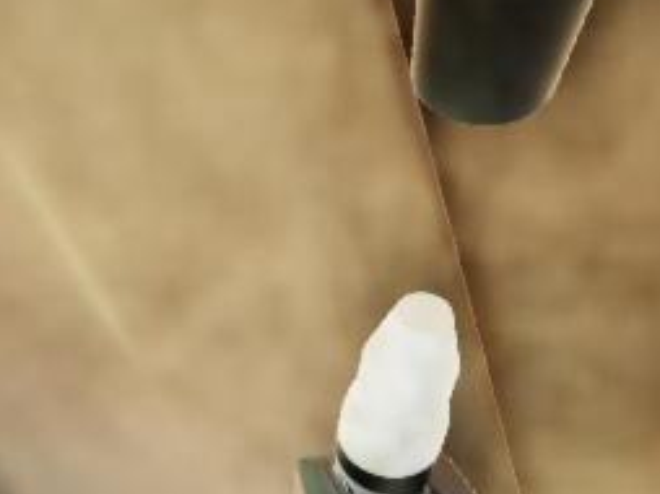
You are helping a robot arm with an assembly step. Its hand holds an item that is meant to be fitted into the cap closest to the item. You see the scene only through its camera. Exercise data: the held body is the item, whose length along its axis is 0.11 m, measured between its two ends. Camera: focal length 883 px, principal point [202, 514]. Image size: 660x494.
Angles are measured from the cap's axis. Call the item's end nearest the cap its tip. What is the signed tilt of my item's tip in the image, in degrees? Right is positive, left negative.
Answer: 2°

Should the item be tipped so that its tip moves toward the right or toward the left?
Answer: Its tip should move toward the left.

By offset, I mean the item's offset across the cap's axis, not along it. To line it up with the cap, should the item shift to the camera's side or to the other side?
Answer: the other side

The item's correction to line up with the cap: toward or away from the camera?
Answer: Away

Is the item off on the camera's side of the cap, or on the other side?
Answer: the camera's side
